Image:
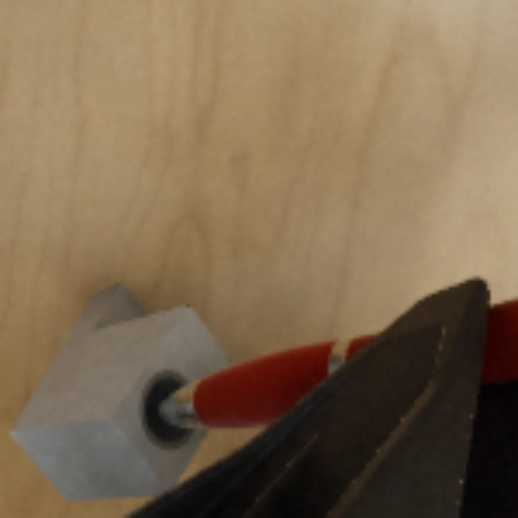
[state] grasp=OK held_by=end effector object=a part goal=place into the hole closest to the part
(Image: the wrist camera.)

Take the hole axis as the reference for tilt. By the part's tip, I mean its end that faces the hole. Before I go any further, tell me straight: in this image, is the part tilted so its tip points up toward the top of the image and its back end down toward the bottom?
No
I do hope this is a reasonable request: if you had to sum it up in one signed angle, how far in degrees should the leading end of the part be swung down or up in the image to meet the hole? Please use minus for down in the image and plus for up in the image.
+1.6°
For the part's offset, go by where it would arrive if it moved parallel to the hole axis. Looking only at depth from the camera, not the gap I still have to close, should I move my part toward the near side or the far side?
Toward the far side.
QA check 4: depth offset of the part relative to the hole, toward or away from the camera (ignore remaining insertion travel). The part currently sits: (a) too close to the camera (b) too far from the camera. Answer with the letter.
a
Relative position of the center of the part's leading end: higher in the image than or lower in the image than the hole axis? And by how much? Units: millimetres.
Lower, 0.3 mm
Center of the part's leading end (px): (165, 411)
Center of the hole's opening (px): (169, 409)
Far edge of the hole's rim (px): (192, 406)
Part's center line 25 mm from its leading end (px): (244, 395)
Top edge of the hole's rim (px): (166, 377)
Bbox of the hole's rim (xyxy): [145, 377, 192, 442]
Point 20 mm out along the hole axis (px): (229, 400)
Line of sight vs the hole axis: 39.1°
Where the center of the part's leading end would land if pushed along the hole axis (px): (153, 413)
